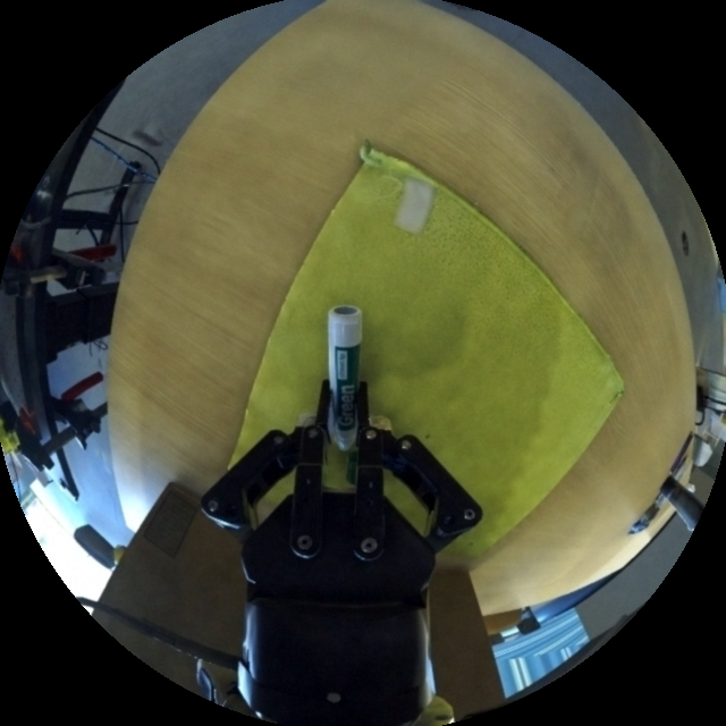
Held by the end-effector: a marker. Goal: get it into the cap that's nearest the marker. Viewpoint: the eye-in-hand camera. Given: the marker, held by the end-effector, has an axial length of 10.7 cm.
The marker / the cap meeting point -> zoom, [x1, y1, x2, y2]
[270, 390, 390, 510]
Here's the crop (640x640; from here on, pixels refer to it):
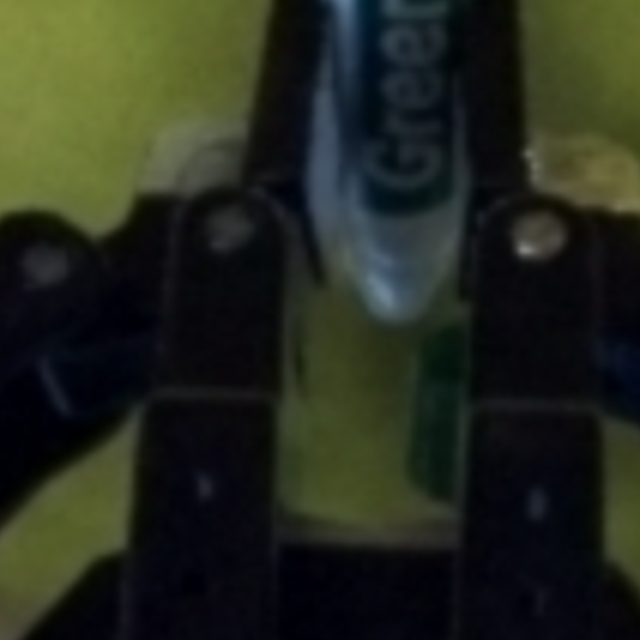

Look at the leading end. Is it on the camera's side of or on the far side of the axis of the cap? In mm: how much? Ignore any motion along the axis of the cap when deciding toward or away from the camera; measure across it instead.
1.6 mm to the far side

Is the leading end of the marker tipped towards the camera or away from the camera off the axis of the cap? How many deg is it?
12.9 deg away

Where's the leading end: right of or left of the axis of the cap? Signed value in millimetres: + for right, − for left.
-10.2

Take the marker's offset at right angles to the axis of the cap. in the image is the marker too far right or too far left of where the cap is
too far left
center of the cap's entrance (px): (468, 355)
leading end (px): (397, 301)
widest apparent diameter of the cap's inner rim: 101 px
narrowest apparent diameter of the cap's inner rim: 63 px
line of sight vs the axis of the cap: 50.1 deg
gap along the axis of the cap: 8.7 mm
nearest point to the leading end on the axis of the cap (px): (469, 309)
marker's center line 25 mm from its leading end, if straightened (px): (397, 154)
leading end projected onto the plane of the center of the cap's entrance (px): (398, 347)
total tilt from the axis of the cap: 12.9 deg
